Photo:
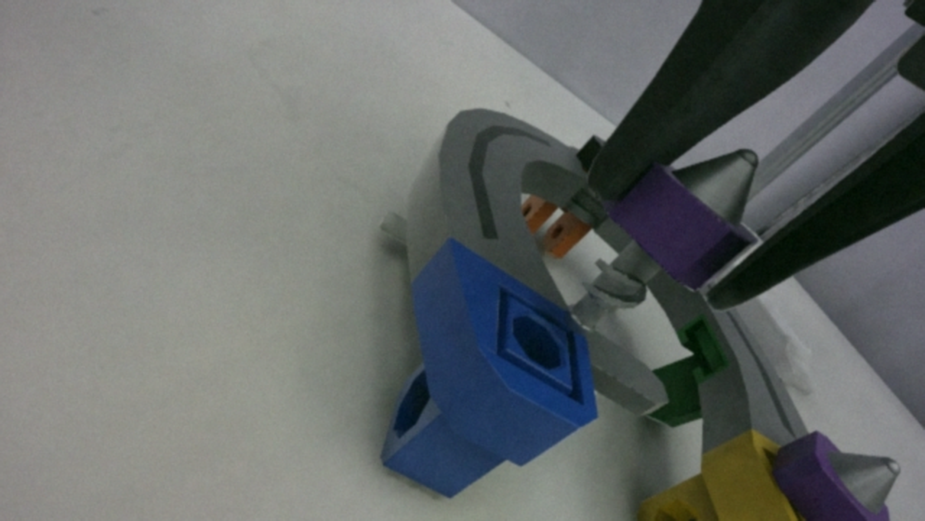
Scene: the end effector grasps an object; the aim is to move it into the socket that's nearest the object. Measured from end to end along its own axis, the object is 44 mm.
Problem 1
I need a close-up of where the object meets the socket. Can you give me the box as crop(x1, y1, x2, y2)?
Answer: crop(450, 240, 680, 470)
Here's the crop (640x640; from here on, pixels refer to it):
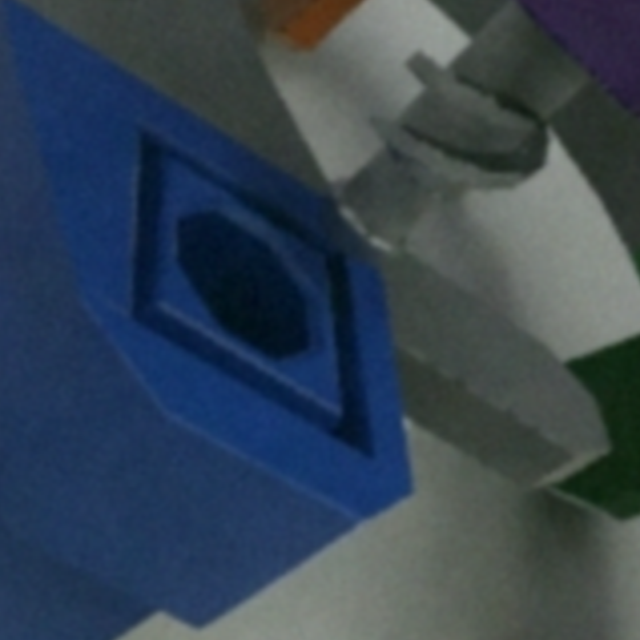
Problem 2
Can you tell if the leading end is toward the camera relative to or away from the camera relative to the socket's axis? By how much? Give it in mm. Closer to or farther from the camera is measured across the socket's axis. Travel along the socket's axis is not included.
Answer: 7.9 mm away
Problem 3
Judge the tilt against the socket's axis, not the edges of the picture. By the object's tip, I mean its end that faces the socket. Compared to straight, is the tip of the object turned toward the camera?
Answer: Yes
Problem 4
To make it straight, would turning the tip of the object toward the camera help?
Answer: No
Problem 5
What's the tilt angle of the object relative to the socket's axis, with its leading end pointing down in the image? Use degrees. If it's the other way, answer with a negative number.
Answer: 3.7
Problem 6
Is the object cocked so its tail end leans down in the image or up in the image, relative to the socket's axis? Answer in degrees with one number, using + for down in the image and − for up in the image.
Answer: -3.7
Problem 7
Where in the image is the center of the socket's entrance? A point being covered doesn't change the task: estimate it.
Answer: [250, 276]
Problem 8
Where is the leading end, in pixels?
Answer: [343, 238]
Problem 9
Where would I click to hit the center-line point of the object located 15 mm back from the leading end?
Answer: [488, 98]
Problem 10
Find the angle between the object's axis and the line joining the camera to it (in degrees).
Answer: 65.6
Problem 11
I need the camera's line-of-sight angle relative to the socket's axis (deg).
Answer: 59.2
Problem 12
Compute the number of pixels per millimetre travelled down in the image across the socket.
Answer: 14.7
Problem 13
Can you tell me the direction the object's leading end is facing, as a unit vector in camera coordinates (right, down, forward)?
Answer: [-0.55, 0.70, 0.46]
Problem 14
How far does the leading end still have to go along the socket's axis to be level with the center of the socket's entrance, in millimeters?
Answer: 3.4 mm
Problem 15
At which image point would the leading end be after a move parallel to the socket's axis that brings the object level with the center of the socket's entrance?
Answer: [312, 265]
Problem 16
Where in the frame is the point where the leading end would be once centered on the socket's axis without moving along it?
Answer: [282, 248]
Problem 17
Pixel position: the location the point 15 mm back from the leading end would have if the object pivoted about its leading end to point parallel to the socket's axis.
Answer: [497, 111]
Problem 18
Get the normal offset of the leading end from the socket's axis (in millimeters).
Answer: 8.2
